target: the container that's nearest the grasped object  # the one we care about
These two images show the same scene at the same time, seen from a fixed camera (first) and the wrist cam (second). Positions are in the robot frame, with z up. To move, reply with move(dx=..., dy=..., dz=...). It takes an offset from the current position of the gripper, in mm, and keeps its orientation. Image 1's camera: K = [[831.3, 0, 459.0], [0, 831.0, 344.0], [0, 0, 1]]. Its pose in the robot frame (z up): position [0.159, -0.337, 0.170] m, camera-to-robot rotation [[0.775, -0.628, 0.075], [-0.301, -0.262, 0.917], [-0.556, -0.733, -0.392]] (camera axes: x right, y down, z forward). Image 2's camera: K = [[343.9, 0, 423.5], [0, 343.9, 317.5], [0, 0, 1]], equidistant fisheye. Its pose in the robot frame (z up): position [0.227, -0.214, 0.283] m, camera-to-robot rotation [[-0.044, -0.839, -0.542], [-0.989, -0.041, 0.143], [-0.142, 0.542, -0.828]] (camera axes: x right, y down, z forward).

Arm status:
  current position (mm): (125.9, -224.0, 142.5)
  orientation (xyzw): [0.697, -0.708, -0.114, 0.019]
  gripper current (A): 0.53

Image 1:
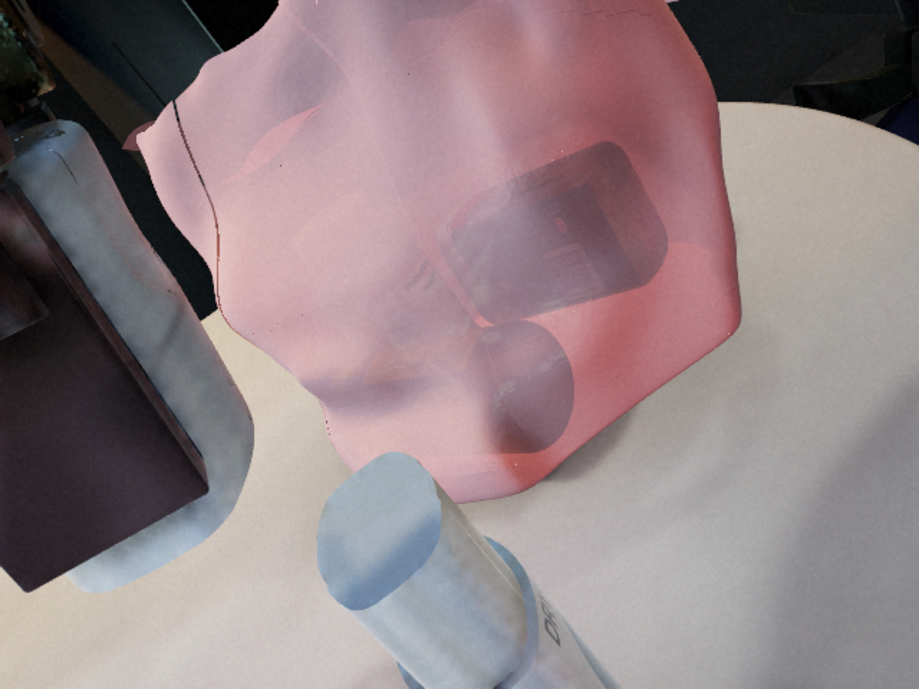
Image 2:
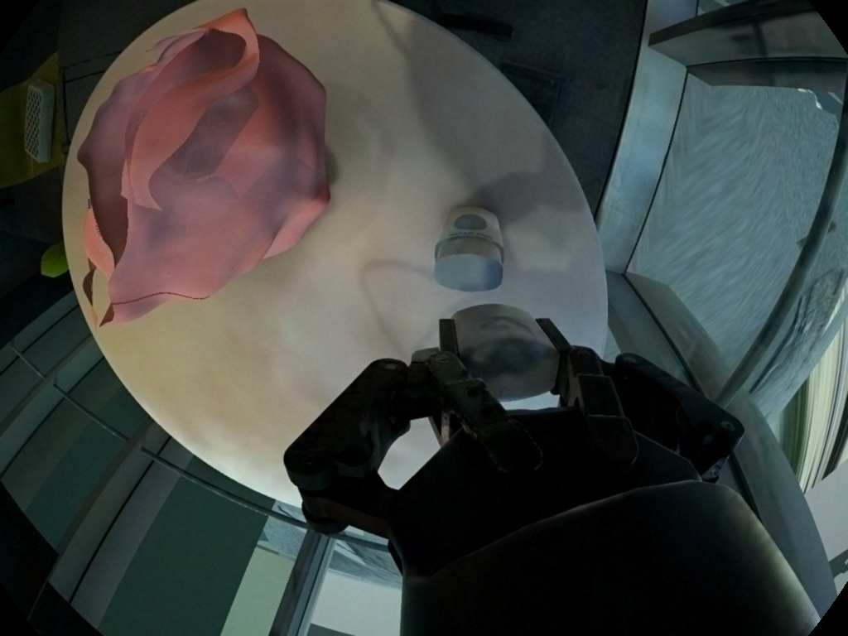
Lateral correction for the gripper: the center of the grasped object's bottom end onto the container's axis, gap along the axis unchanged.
move(dx=14.9, dy=13.8, dz=0.0)
